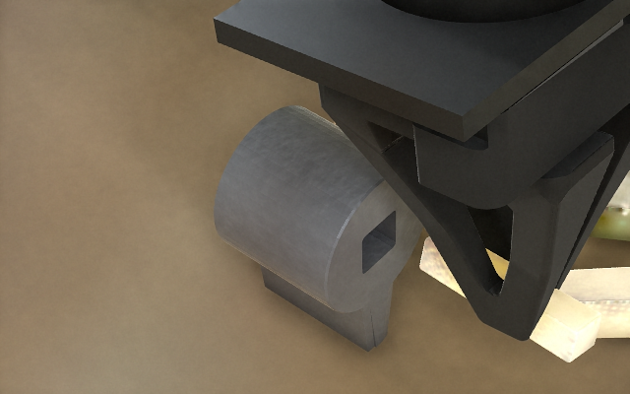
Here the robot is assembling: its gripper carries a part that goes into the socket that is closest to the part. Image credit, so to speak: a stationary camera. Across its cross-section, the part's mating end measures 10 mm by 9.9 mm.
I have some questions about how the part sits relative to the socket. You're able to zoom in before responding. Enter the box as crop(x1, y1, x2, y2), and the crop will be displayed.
crop(310, 90, 500, 280)
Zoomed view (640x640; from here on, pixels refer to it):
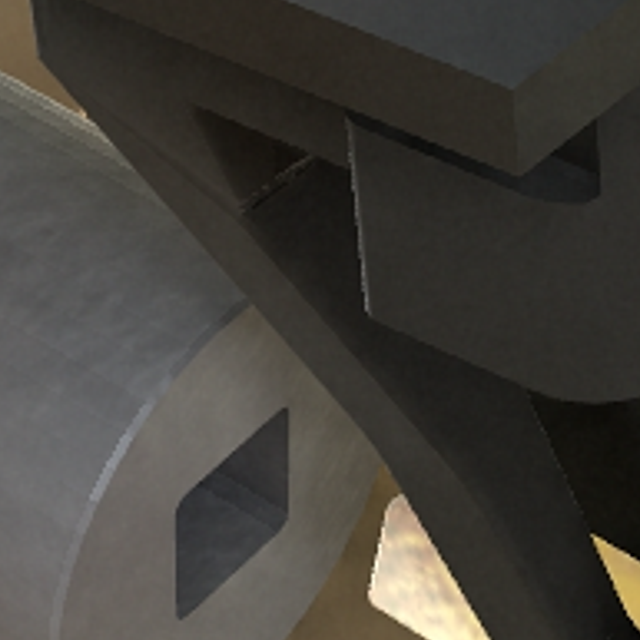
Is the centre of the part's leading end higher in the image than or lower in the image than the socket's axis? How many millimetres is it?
Higher, 5.7 mm
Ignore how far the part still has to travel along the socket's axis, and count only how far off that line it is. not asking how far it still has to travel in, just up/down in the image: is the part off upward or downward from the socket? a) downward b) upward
b
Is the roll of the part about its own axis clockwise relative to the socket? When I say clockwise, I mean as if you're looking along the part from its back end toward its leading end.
Yes
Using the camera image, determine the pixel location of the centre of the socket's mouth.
(232, 514)
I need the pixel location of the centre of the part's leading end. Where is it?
(407, 528)
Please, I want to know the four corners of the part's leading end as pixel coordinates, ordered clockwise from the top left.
(384, 497), (453, 453), (430, 558), (361, 603)
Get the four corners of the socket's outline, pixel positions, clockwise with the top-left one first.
(174, 501), (289, 401), (288, 526), (176, 625)
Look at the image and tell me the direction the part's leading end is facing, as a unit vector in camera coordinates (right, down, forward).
[-0.75, -0.46, 0.47]
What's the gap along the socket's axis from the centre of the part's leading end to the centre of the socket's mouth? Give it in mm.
12.8 mm
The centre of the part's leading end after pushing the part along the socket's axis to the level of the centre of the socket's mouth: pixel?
(274, 451)
